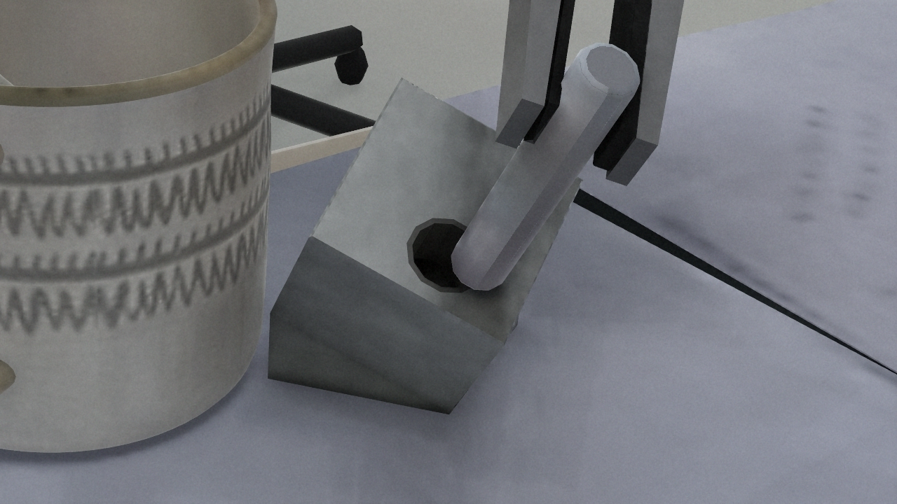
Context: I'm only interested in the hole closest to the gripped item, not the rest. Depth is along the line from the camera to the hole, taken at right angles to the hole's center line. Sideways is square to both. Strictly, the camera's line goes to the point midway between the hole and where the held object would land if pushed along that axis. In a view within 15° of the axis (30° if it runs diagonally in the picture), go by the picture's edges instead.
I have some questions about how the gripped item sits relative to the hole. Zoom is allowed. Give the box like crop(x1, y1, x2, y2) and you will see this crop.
crop(330, 90, 580, 340)
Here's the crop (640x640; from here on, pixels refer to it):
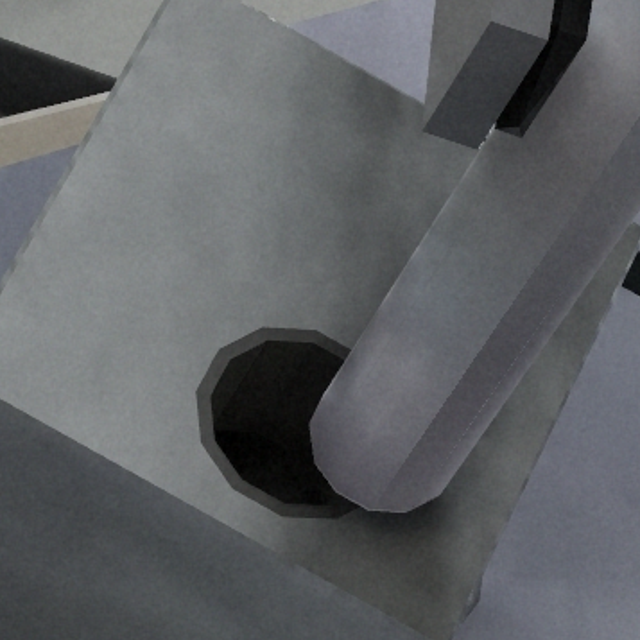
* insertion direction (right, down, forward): [-0.30, 0.44, 0.85]
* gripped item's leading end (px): (375, 454)
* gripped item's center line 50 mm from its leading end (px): (617, 91)
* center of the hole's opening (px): (299, 422)
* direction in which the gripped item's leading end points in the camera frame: [-0.32, 0.51, 0.80]
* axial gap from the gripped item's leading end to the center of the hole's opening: 1.7 mm
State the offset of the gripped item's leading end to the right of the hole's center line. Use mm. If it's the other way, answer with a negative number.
6.3
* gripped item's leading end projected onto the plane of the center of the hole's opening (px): (368, 463)
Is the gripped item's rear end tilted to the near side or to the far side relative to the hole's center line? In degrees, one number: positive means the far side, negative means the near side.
5
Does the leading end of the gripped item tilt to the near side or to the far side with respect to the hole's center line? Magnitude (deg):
near side, 5 deg
